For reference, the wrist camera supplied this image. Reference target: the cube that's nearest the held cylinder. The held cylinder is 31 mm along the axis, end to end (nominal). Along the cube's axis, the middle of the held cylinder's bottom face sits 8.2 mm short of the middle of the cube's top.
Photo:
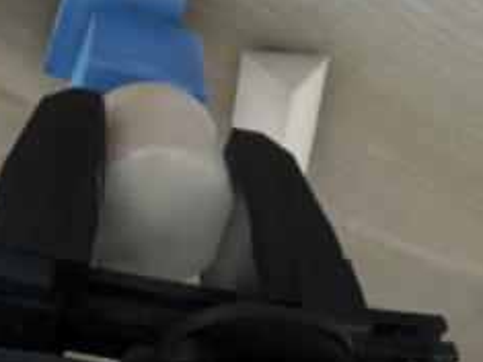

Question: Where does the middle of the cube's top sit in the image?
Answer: (129, 130)
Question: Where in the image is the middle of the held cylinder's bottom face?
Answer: (147, 143)
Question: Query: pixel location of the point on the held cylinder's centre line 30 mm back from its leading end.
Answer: (155, 220)
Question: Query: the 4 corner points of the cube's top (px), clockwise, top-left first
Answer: (88, 58), (210, 94), (166, 195), (52, 164)
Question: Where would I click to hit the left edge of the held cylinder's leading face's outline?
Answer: (77, 143)
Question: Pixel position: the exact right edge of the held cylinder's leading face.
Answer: (216, 143)
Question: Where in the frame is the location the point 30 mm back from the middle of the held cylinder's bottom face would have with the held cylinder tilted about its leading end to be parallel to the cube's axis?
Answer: (147, 237)
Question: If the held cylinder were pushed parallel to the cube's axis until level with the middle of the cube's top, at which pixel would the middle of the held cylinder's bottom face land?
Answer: (147, 122)
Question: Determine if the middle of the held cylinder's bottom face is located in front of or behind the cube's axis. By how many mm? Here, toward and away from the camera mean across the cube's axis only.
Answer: In front, 2 mm
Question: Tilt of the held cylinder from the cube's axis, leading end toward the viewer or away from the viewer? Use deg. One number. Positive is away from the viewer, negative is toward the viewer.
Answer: 7
